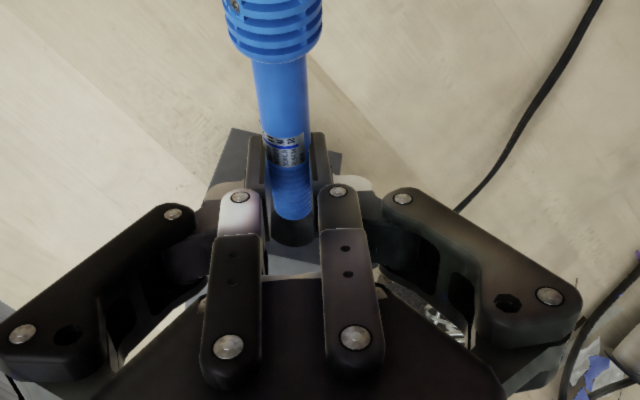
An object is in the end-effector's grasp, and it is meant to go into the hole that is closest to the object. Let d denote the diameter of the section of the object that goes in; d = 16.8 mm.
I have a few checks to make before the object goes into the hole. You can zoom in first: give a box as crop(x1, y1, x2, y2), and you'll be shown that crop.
crop(250, 100, 450, 300)
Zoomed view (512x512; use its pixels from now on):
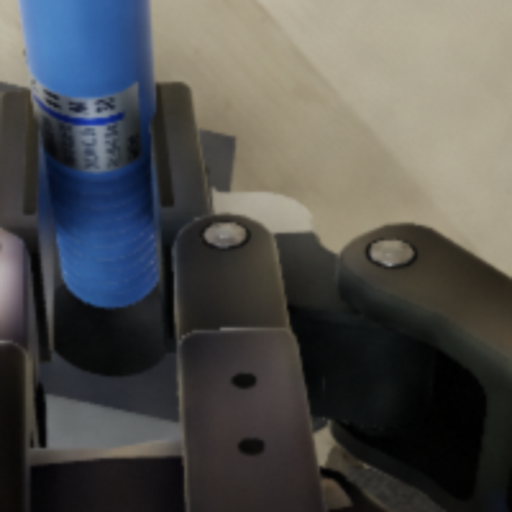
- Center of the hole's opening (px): (107, 324)
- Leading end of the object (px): (112, 265)
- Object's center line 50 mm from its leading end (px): (91, 63)
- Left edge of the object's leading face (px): (62, 257)
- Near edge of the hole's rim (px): (95, 374)
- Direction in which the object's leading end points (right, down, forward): [0.01, 0.54, 0.84]
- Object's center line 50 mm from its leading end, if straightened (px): (175, 16)
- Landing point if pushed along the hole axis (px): (106, 288)
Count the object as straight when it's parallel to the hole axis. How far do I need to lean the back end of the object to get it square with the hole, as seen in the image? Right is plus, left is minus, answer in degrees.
11°
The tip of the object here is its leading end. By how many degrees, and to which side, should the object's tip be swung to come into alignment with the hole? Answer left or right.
11 degrees, left
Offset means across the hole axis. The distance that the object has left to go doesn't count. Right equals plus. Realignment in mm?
1.7 mm
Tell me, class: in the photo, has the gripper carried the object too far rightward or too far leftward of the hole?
It has carried it too far leftward.
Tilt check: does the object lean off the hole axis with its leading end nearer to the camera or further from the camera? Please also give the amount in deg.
Further, 14°
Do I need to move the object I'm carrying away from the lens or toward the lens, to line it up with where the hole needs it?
I need to move it toward the lens.
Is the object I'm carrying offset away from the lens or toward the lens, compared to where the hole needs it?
It's offset away from the lens.
